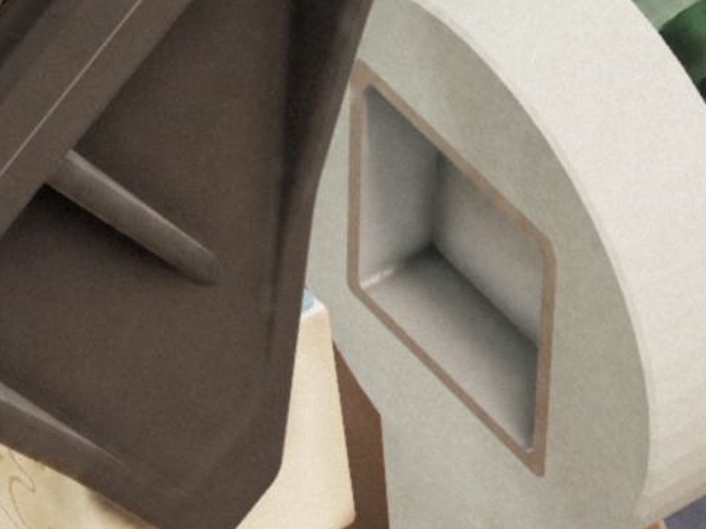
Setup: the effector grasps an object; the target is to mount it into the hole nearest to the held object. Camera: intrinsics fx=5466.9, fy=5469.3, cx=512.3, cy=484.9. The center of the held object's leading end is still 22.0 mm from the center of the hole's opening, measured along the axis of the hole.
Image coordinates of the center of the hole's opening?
(448, 268)
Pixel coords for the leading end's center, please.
(261, 344)
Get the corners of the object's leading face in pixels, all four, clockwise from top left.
(162, 165), (328, 289), (360, 523), (198, 395)
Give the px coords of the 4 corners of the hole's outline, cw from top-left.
(362, 77), (544, 243), (532, 456), (358, 292)
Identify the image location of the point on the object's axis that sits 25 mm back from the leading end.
(61, 451)
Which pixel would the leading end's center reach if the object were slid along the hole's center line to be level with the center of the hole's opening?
(430, 254)
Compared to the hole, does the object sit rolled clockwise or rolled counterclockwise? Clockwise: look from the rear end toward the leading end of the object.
Counterclockwise
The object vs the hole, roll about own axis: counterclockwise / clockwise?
Counterclockwise
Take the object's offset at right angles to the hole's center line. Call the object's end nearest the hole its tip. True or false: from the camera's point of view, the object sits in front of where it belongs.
False
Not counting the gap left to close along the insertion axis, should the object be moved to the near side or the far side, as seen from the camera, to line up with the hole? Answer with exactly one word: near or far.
near
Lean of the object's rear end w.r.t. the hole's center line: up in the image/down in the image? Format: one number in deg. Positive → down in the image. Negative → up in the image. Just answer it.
0
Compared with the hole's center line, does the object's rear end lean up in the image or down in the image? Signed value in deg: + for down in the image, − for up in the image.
0
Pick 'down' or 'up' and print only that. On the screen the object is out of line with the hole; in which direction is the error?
up
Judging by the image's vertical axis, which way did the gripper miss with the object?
Up
